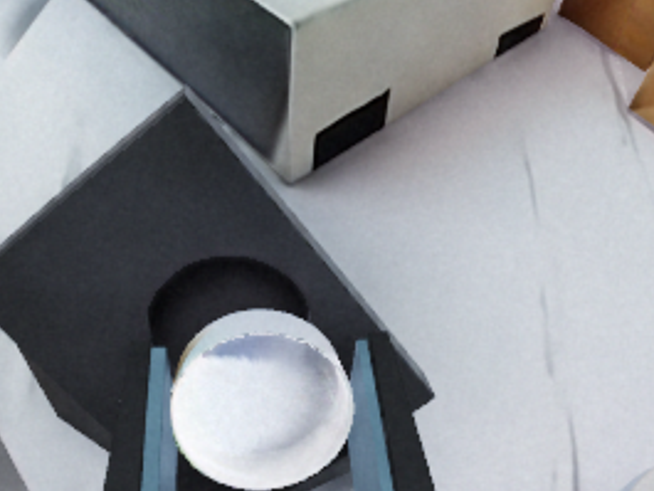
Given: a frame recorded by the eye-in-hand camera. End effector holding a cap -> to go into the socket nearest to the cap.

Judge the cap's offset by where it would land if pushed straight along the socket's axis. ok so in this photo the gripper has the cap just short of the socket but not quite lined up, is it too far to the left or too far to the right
too far to the right
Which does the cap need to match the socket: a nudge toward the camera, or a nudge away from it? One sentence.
It needs a nudge toward the camera.
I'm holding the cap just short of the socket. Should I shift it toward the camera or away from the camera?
I should shift it toward the camera.
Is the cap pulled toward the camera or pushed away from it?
pushed
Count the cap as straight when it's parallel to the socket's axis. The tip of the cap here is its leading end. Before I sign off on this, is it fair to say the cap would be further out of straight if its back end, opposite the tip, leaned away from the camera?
No
